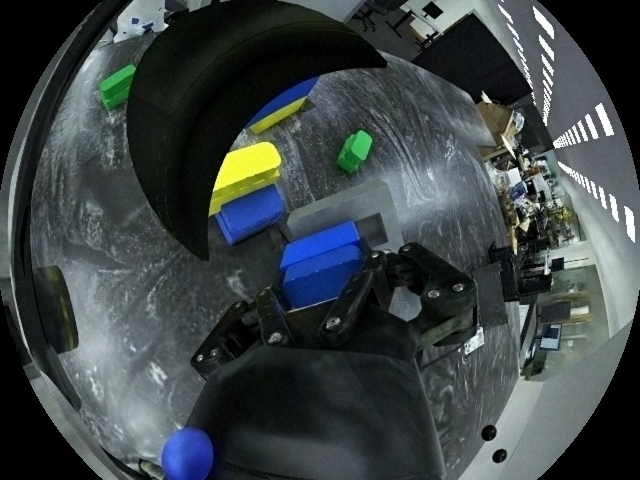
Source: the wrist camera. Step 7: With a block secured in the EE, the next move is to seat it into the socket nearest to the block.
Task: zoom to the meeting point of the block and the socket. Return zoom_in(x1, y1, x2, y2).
zoom_in(200, 150, 390, 340)
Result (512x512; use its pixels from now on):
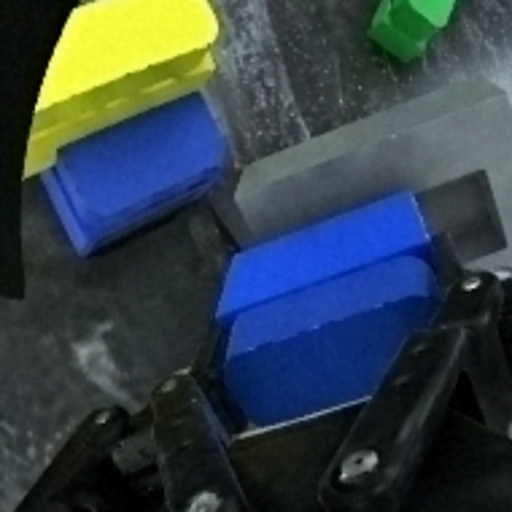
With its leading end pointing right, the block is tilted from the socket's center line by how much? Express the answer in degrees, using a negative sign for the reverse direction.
+1
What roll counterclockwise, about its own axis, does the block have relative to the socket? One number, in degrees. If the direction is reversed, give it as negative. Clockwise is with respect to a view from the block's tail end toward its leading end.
0
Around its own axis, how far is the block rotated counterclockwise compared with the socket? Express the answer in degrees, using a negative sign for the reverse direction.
0
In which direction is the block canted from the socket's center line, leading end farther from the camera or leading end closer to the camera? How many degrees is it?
Farther, 1 degree
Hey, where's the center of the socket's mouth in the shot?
[412, 240]
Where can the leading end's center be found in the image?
[336, 262]
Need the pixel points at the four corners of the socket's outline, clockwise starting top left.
[309, 234], [485, 167], [508, 247], [343, 308]
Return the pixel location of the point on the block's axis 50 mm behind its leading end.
[340, 349]
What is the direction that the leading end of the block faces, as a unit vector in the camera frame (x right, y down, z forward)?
[0.00, -0.43, 0.90]
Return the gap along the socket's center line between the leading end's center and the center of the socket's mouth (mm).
9 mm
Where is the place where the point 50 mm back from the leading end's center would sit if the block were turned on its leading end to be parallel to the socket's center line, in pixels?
[343, 350]
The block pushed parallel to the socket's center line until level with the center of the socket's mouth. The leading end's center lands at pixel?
[335, 251]
